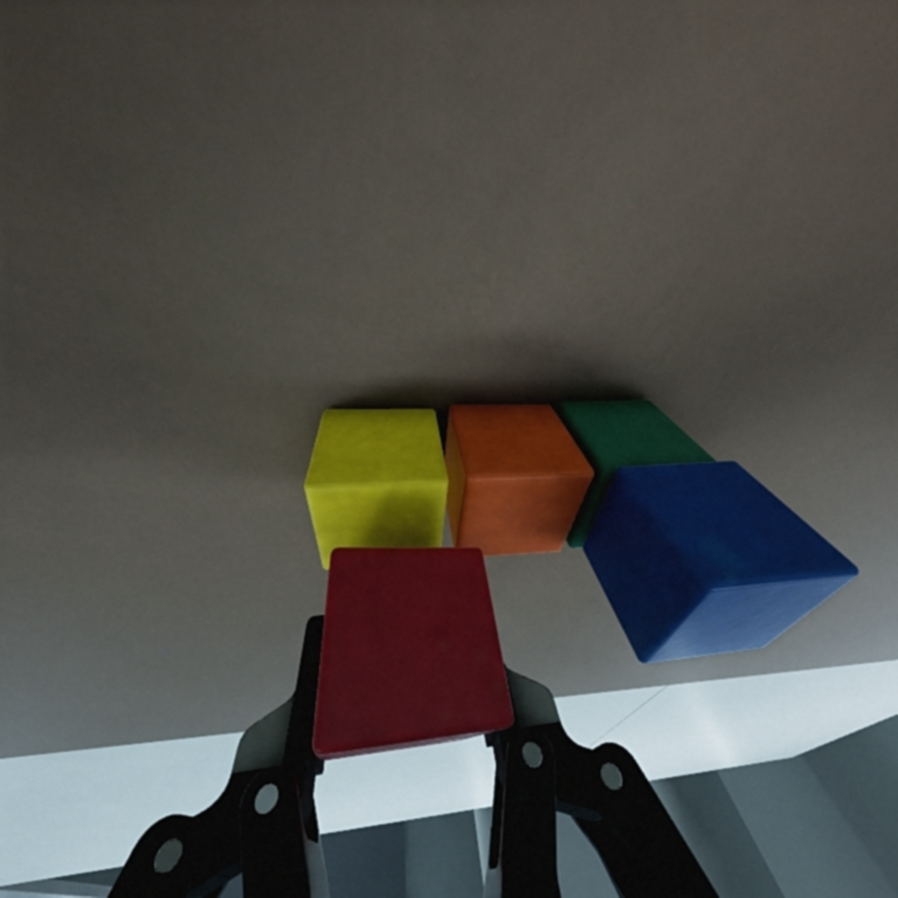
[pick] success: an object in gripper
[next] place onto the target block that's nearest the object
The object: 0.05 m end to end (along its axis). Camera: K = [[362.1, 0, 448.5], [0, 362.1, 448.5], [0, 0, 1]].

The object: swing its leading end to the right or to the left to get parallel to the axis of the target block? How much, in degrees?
Right, 0.6 degrees
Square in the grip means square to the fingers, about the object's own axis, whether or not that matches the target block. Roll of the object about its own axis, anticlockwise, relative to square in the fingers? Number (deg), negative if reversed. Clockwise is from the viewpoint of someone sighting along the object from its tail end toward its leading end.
-10.1
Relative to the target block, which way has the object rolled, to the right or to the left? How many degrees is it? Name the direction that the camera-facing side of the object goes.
Right, 8.5 degrees
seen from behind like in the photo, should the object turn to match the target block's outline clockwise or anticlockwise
anticlockwise
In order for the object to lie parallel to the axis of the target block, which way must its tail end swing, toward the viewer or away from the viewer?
Toward
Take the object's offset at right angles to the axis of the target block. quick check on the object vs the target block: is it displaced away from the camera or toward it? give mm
away from the camera, 9.1 mm
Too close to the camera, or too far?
Too far.
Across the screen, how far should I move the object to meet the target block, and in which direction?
7.1 mm to the left
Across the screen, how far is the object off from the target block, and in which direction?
7.1 mm to the right
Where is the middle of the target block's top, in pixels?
[380, 530]
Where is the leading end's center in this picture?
[400, 575]
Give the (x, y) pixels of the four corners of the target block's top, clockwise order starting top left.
[302, 486], [449, 481], [440, 564], [322, 572]
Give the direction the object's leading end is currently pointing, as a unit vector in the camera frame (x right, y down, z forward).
[-0.12, -0.76, 0.64]
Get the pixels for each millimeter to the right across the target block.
2.6
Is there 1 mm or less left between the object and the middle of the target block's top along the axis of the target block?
No
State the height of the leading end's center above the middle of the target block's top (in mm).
14.1 mm
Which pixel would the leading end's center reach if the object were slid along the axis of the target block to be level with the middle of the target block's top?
[399, 544]
